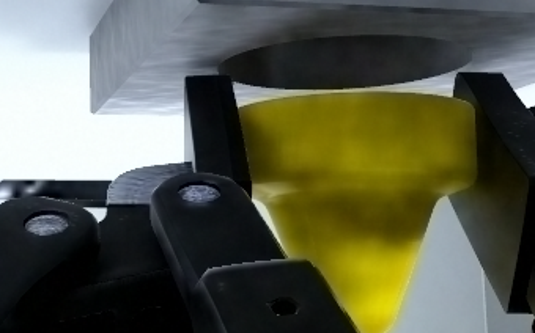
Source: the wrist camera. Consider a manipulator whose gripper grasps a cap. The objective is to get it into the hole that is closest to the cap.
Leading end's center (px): [346, 114]
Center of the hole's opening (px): [343, 65]
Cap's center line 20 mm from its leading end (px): [350, 242]
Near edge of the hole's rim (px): [341, 35]
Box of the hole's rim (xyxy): [217, 34, 473, 90]
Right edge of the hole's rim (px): [473, 58]
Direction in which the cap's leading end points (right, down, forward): [-0.01, -0.99, 0.13]
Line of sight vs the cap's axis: 80°
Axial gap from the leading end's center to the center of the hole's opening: 8.2 mm
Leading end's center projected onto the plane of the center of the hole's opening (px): [344, 63]
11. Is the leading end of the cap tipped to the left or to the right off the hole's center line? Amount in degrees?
1° right
